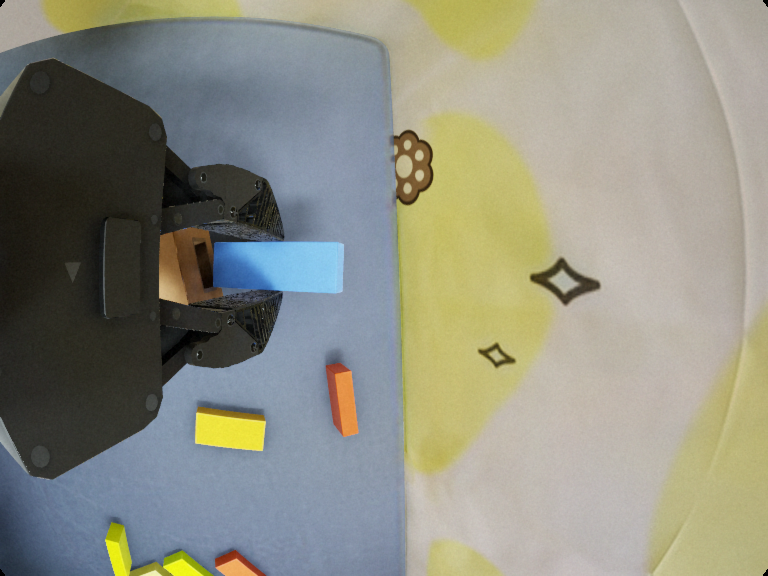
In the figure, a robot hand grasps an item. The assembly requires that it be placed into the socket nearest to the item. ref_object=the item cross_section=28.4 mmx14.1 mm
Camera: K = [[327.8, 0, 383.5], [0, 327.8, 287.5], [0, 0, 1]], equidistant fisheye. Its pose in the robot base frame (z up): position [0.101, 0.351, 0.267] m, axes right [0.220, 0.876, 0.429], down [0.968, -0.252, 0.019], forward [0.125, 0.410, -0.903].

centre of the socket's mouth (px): x=204, y=264
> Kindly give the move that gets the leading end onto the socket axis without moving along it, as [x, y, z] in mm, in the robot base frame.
[-2.4, -3.5, 8.0]
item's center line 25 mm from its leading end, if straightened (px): x=252, y=255
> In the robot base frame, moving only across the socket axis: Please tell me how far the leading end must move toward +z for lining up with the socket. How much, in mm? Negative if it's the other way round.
8.0
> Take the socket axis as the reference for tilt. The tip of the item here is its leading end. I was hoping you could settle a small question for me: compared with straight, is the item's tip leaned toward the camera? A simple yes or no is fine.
No
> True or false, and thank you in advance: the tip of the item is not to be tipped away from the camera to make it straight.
True
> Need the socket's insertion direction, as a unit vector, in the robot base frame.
[0.00, -0.92, -0.40]
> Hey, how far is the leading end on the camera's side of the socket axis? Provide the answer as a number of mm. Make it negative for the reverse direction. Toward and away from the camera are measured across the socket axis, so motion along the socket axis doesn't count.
-8.6
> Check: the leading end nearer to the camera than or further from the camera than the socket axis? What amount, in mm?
further, 8.6 mm
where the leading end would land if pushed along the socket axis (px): x=211, y=267
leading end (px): x=219, y=264
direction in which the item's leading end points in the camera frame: [-0.99, -0.04, 0.13]
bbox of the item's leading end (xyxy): [212, 242, 226, 287]
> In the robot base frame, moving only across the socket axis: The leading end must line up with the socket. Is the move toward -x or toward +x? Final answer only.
-x
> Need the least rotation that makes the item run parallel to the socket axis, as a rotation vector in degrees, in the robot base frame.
[-11, -6, 13]
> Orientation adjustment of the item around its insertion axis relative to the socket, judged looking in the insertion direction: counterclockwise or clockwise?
counterclockwise
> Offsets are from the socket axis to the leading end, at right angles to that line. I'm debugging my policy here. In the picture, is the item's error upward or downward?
Downward
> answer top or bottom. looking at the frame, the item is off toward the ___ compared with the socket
bottom
